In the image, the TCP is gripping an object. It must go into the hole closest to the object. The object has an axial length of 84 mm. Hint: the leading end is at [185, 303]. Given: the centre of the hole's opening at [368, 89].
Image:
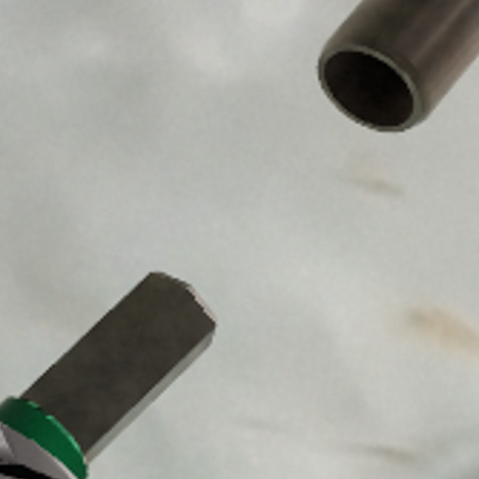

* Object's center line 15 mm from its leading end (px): [75, 410]
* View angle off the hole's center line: 53.9°
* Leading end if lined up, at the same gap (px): [184, 305]
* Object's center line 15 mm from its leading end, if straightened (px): [89, 417]
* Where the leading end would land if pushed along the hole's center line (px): [370, 86]
